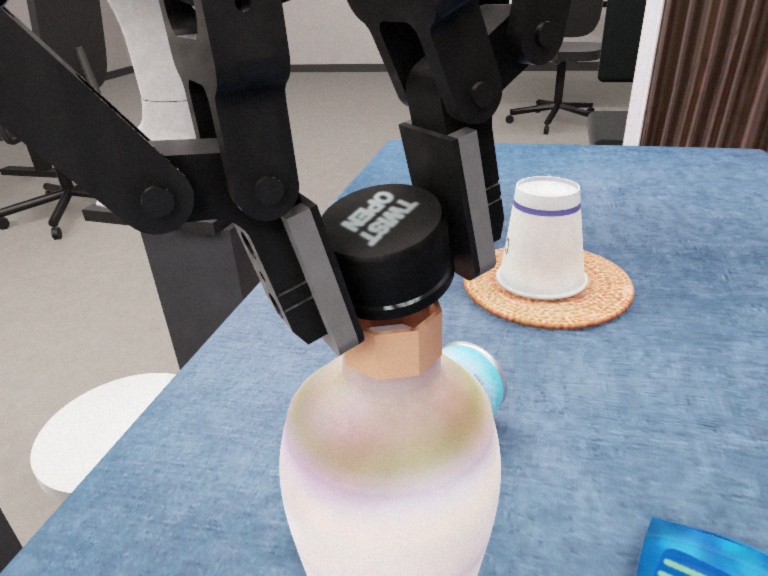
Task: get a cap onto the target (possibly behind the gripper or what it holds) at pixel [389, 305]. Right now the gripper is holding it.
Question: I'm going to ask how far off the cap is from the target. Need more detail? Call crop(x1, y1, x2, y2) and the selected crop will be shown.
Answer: crop(280, 180, 480, 380)
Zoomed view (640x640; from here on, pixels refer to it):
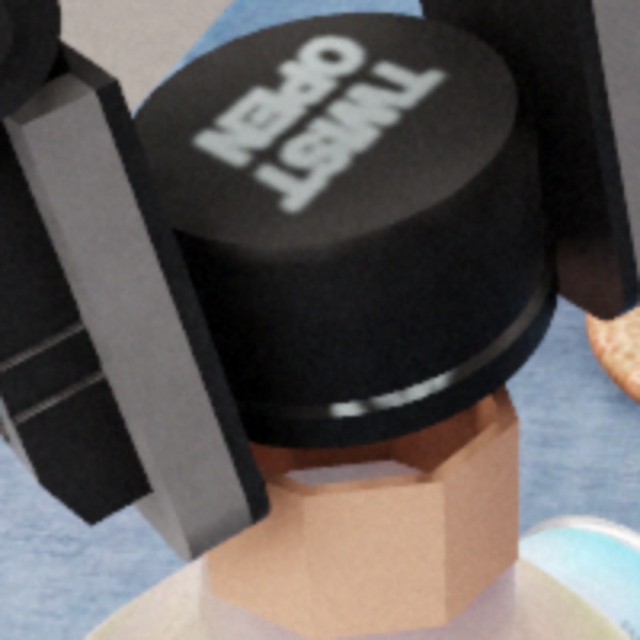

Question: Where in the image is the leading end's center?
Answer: [348, 300]

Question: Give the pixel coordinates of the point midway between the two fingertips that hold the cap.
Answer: [367, 307]

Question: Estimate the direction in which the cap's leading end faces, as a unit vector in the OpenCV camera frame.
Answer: [0.17, 0.74, 0.65]

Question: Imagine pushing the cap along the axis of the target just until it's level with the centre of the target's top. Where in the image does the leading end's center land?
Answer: [353, 401]

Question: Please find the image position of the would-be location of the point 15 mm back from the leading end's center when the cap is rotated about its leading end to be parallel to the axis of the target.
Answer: [340, 123]

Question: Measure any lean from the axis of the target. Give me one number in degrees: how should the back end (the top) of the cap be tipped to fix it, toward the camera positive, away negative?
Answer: -11°

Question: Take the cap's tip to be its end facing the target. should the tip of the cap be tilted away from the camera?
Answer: no

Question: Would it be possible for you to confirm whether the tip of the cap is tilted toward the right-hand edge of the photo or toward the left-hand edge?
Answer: It is tilted toward the right-hand edge.

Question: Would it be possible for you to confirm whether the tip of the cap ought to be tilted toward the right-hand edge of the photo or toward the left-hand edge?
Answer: It ought to be tilted toward the left-hand edge.
